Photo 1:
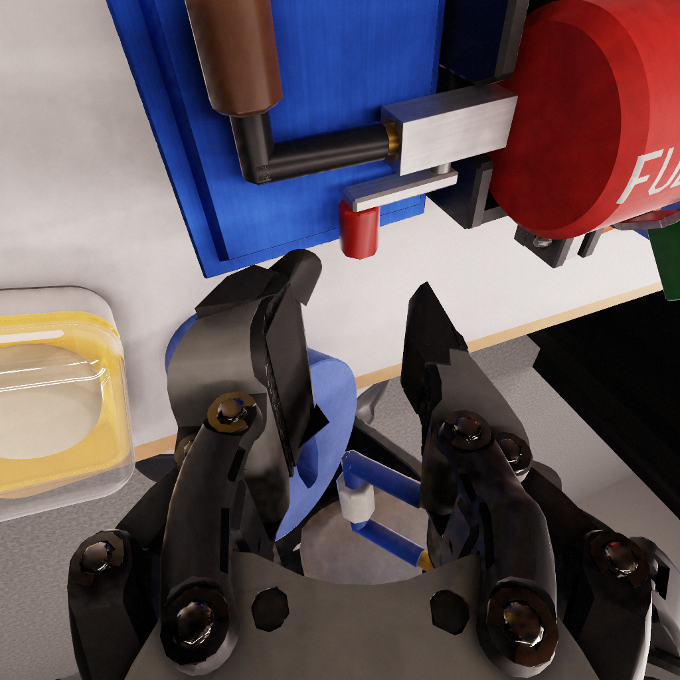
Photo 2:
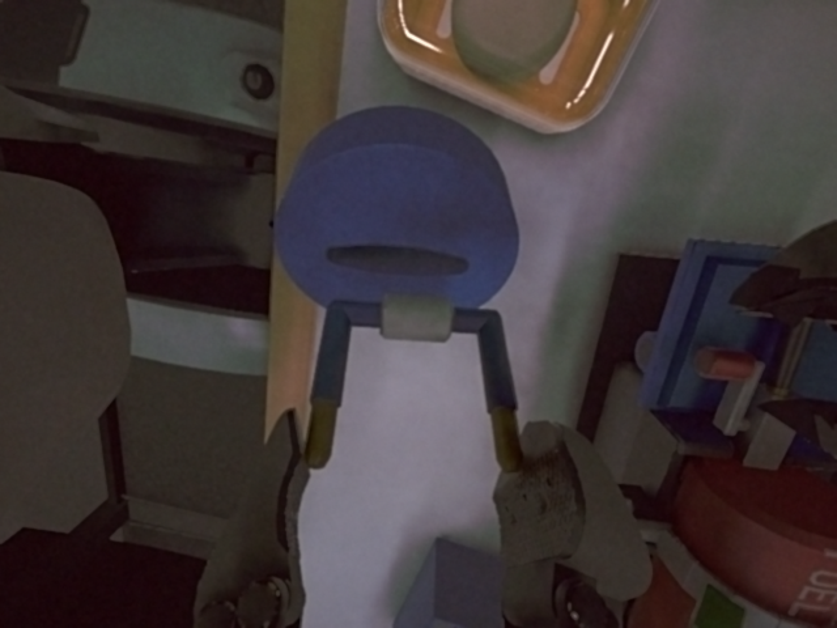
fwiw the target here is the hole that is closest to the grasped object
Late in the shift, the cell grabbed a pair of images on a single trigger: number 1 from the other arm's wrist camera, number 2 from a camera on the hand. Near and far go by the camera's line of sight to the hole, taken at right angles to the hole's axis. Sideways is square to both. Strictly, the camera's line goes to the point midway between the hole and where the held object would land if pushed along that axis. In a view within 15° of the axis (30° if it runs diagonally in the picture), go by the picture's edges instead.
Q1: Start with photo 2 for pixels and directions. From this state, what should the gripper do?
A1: Move the grasped object 9 mm left and 13 mm farther from the camera. Then guide it straight in.
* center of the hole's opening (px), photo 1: (306, 451)
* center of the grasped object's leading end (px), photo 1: (342, 487)
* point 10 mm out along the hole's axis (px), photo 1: (319, 458)
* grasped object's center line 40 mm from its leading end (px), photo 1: (408, 523)
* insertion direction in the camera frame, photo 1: [-0.83, -0.30, 0.47]
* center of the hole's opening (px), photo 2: (398, 260)
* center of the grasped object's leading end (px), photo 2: (415, 299)
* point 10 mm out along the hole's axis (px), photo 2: (397, 275)
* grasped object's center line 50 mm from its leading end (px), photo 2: (416, 415)
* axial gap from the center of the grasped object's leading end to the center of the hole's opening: 36 mm
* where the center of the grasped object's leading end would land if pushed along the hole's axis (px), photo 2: (416, 242)
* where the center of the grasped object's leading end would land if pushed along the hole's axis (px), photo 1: (290, 459)
